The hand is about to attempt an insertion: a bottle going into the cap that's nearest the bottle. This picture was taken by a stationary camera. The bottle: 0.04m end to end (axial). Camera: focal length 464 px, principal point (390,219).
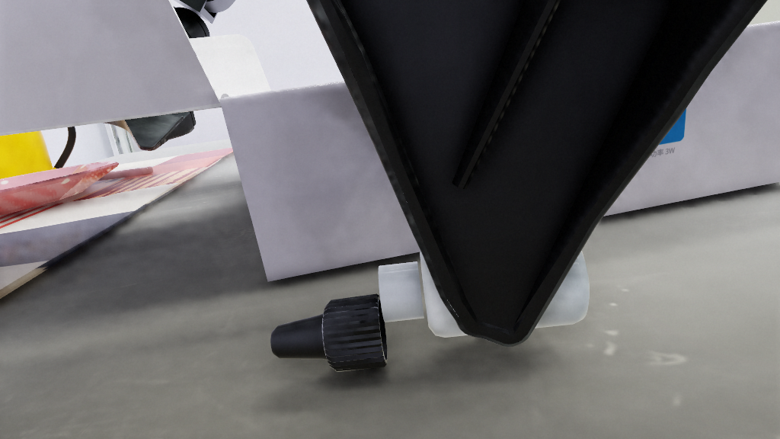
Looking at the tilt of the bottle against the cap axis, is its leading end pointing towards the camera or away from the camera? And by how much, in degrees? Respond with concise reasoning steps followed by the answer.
If it were straight, the bottle would be seen about 86° from end-on
It's seen about 85° from end-on
Its back end leans 86 - 85 = 1° towards the camera, so its leading end points away from the camera
Final answer: away, 1°
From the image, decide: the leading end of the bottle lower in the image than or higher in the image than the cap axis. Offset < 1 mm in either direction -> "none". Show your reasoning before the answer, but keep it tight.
Leading end at (382,293), cap at (382,329)
Gap along the axis ≈ 1.0 mm
Pushed straight in, it lands at (377,294)
Its miss has a component of 35.1 px up in the image
Scale that way ≈ 4.78 px/mm
Offset = 35.1 / 4.78 = 7.3 mm
Final answer: higher
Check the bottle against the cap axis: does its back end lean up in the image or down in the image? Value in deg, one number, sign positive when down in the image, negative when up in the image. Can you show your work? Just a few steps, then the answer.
Leading end at (382,293)
30 mm back along its center line: (524,278)
If it were straight, that would be at (524,275)
The difference has a component of 2.2 px down in the image
At about 4.86 px/mm, that's 2.2 / 4.86 = 0.5 mm
Its back end leans asin(0.5 / 30) = 1° that way, so its leading end points up in the image
Final answer: 1
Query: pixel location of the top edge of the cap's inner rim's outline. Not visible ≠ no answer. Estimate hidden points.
(379,298)
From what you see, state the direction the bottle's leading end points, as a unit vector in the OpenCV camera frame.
[-0.99, 0.12, 0.05]
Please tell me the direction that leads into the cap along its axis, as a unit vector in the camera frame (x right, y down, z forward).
[-0.99, 0.13, 0.04]
